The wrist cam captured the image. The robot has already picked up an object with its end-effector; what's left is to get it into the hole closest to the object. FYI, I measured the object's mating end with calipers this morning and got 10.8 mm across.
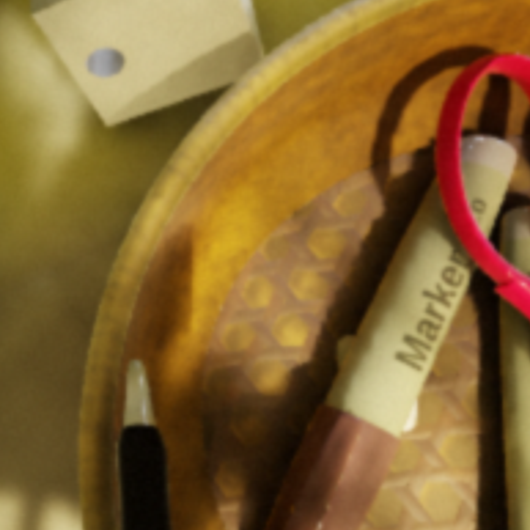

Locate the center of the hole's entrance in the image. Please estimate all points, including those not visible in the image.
[105, 62]
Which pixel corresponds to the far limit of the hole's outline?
[106, 77]
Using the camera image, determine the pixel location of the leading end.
[135, 361]
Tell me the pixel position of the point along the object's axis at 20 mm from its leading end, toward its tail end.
[141, 448]
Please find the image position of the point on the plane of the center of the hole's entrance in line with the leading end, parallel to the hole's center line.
[117, 75]
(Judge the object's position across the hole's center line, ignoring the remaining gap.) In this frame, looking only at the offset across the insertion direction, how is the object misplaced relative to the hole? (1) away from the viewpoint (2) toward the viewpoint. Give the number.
1
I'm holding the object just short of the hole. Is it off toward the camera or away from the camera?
It's off away from the camera.
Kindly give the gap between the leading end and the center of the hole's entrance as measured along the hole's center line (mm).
93
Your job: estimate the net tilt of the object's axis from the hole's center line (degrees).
1
